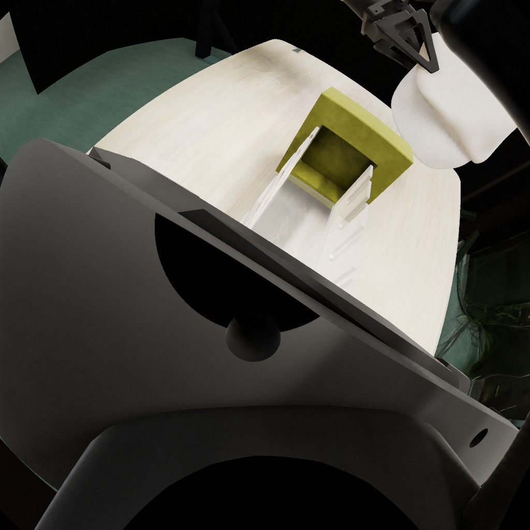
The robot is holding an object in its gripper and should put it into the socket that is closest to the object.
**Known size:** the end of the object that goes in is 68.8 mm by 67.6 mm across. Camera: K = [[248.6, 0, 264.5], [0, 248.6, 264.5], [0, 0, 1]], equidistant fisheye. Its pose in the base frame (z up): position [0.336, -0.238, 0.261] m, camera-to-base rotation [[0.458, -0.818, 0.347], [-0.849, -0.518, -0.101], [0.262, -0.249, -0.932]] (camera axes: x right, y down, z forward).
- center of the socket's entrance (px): [332, 167]
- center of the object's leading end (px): [327, 169]
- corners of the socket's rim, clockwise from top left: [321, 124], [378, 165], [339, 205], [291, 170]
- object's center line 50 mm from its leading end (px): [316, 192]
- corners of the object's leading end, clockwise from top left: [317, 126], [373, 166], [335, 207], [286, 173]
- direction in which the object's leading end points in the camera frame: [0.39, -0.71, 0.59]
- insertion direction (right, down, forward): [0.43, -0.72, 0.54]
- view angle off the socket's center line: 30 degrees
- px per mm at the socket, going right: 0.9
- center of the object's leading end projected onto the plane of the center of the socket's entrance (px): [329, 166]
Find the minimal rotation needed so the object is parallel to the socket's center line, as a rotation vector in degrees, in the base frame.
[0, -4, -1]
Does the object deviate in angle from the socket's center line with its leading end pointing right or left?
left
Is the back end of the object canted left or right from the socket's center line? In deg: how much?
right, 2 degrees
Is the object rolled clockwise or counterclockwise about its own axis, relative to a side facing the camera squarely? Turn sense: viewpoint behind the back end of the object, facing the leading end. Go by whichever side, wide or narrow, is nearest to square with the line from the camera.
clockwise
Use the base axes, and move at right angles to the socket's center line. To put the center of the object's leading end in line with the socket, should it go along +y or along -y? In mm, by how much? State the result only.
-y, 3 mm
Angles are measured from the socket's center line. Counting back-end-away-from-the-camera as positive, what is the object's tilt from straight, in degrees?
-4 degrees
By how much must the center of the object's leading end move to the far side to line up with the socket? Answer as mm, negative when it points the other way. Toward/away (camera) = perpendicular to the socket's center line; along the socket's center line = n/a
-1
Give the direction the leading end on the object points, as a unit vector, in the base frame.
[0.96, -0.02, -0.27]
